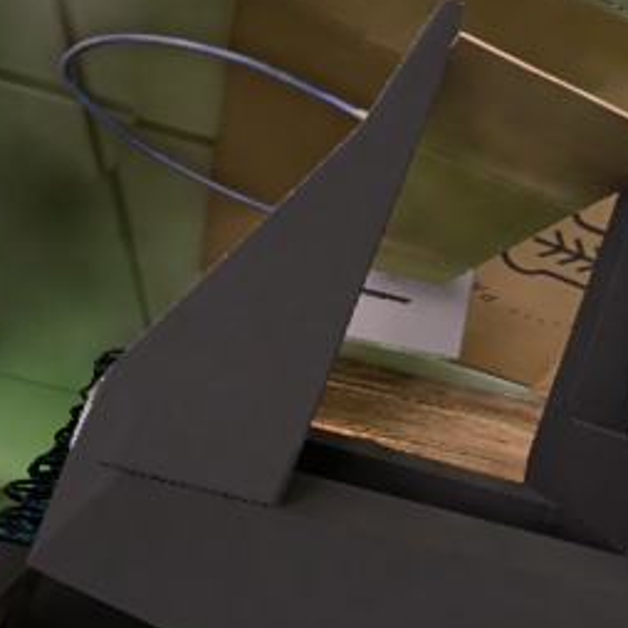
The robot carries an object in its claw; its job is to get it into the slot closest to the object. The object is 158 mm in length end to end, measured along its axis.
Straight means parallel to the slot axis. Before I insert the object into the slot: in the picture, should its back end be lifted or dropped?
Dropped
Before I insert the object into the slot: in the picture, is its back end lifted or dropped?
Lifted
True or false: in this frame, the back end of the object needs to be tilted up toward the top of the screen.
False
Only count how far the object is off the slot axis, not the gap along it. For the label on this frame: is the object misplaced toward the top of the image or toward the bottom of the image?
Top
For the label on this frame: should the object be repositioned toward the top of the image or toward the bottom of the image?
Bottom
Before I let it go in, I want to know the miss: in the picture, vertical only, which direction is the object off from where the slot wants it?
Up
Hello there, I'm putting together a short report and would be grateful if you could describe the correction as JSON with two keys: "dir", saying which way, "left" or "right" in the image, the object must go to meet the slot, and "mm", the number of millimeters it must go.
{"dir": "left", "mm": 12.3}
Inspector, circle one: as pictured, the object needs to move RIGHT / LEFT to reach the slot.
Left
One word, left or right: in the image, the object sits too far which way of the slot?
right
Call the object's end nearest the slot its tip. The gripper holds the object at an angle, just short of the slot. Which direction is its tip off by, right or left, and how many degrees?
Left, 4 degrees
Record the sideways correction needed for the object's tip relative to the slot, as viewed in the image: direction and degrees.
Right, 4°
